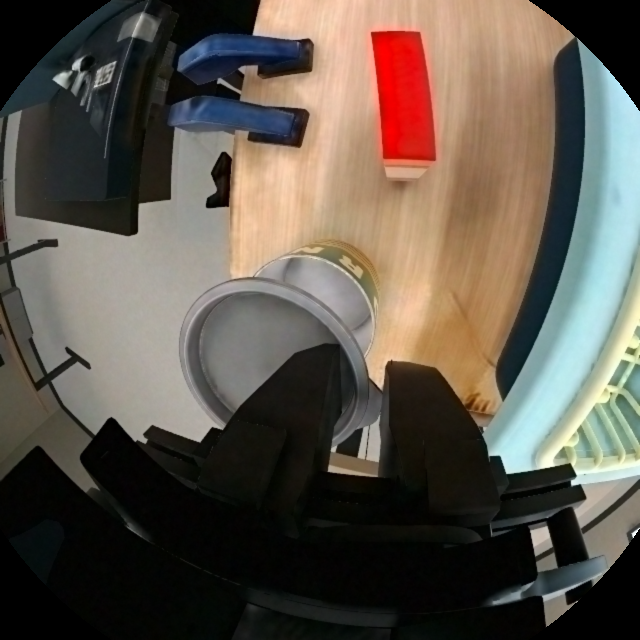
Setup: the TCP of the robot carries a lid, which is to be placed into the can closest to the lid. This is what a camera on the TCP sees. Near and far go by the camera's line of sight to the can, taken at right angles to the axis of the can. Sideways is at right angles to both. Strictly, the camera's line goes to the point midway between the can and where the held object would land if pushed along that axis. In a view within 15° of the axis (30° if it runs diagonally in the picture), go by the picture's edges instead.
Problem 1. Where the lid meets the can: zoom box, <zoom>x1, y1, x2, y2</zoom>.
<zoom>130, 200, 440, 510</zoom>
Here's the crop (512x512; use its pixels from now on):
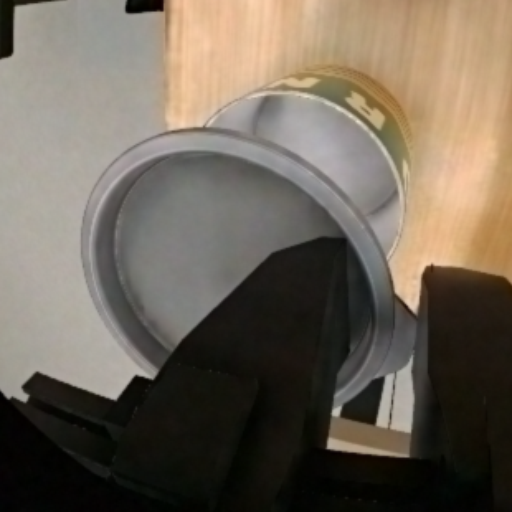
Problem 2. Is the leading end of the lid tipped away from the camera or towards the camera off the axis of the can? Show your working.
If it were straight, the lid would be seen about 44° from end-on
It's seen about 39° from end-on
Its back end leans 44 - 39 = 5° towards the camera, so its leading end points away from the camera
Final answer: away
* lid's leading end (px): x=233, y=281
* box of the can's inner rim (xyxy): [189, 94, 399, 295]
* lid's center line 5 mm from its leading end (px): x=224, y=294
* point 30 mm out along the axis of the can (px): x=245, y=264
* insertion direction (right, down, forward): [0.26, -0.42, 0.87]
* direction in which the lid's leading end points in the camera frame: [0.21, -0.35, 0.91]
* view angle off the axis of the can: 32 degrees
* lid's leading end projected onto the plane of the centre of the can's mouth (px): x=288, y=205
